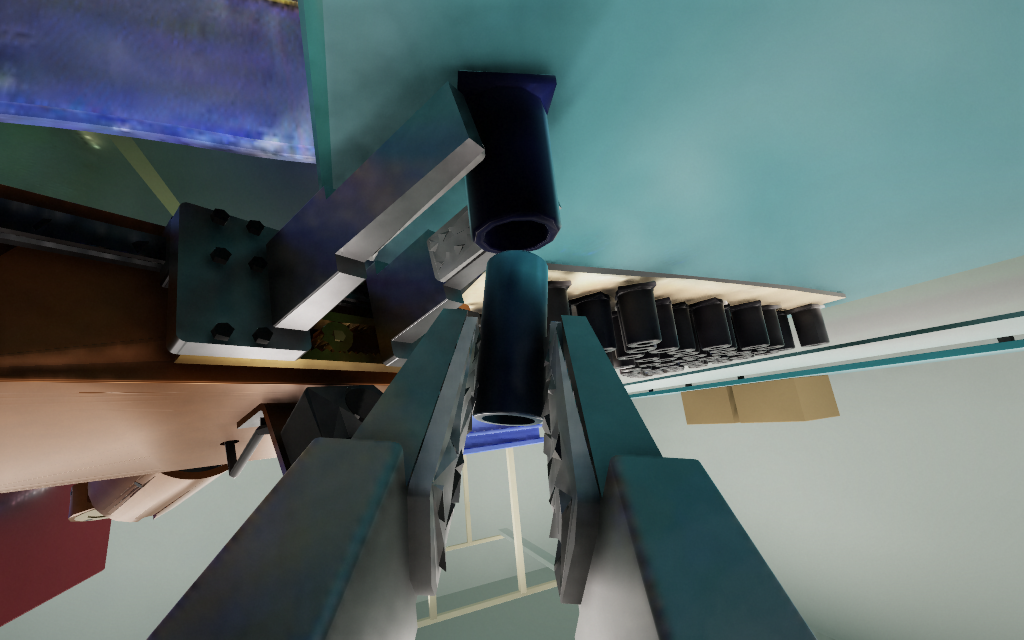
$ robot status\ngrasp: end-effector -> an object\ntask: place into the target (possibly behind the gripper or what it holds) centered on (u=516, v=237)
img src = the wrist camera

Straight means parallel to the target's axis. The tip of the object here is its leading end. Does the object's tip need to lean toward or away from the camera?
It needs to lean toward the camera.

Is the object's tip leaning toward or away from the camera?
It's leaning away from the camera.

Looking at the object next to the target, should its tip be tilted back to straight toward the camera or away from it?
Its tip should be tilted back toward the camera.

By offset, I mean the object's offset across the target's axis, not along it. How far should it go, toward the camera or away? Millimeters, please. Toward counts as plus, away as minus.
-1.1 mm

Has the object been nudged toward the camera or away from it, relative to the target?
Toward it

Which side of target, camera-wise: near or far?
Near.

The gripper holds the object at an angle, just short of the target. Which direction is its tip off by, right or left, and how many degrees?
Right, 8 degrees
